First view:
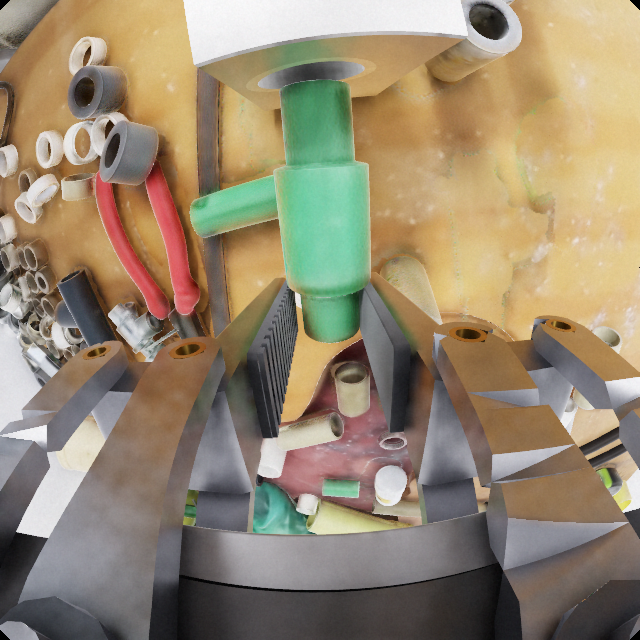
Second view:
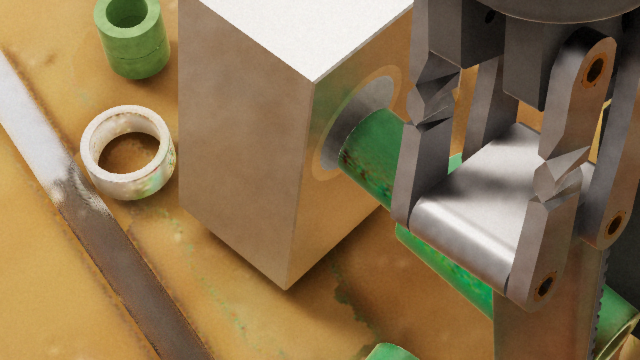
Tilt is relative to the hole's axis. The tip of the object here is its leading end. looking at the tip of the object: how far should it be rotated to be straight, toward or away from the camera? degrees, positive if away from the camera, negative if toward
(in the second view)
-4°
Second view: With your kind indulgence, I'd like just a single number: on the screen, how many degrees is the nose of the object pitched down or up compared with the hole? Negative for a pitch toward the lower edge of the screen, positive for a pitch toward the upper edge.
+4°
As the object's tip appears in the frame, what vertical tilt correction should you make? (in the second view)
Tip tilted down
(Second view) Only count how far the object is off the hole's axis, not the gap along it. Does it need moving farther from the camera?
No.
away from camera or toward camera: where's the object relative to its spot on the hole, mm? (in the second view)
away from camera, 3.8 mm
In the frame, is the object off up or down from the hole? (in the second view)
down
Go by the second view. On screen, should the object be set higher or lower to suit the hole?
higher
